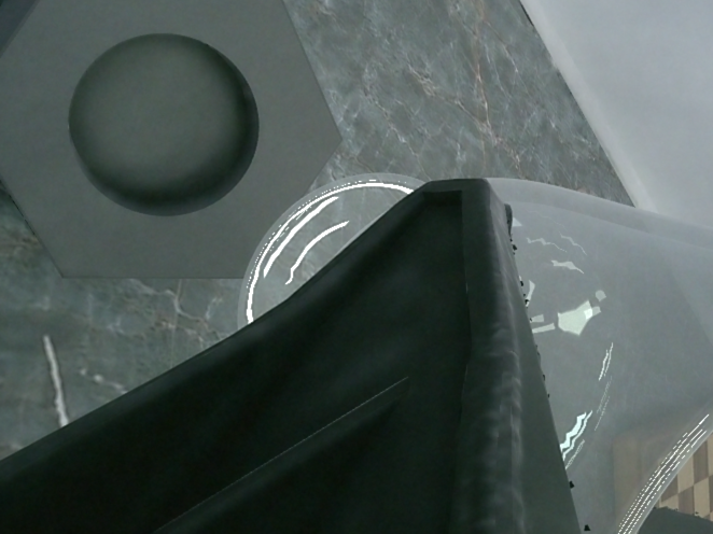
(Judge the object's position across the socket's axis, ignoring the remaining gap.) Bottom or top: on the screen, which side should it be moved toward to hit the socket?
top

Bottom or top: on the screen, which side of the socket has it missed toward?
bottom

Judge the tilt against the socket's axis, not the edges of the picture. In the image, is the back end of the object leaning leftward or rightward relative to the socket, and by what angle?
Rightward, 3°

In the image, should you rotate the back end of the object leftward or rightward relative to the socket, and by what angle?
Leftward, 3°

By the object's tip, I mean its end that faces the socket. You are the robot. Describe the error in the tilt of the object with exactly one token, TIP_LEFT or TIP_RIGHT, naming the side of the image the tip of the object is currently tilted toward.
TIP_LEFT

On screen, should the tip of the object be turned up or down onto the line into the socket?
up

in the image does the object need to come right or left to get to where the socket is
left
